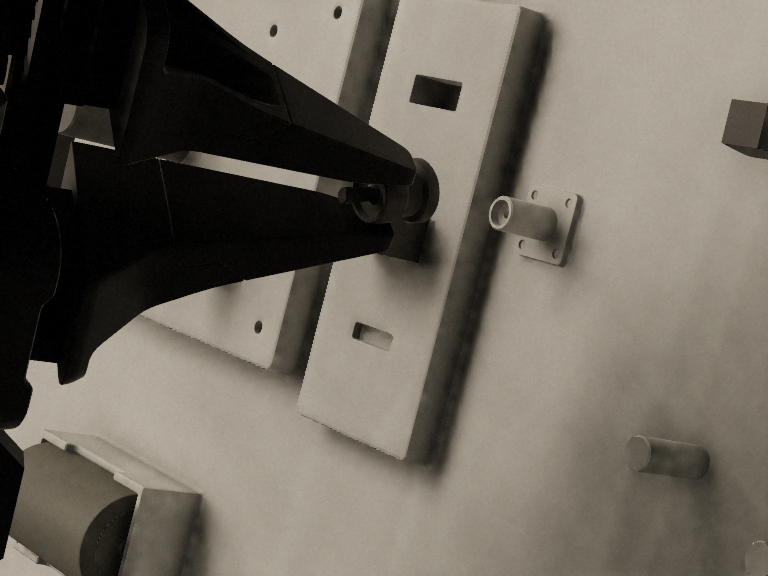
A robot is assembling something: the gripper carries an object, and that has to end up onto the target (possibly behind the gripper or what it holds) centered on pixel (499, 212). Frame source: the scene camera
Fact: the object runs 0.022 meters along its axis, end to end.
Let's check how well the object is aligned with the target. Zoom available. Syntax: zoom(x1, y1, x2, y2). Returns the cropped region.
zoom(300, 30, 590, 320)
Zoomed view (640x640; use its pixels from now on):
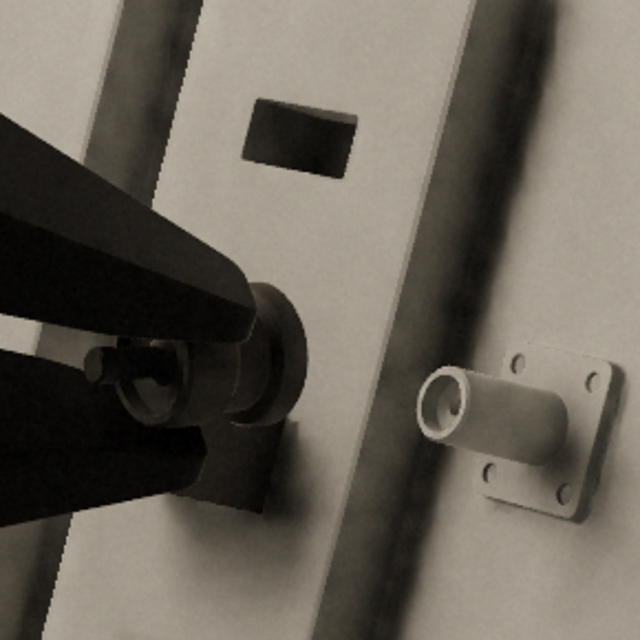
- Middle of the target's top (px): (441, 403)
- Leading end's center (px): (264, 353)
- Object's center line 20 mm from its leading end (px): (110, 364)
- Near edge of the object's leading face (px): (310, 364)
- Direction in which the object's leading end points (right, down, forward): [0.78, -0.09, 0.61]
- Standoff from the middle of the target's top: 0.026 m
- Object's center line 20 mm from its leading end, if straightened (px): (113, 314)
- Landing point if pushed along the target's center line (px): (446, 399)
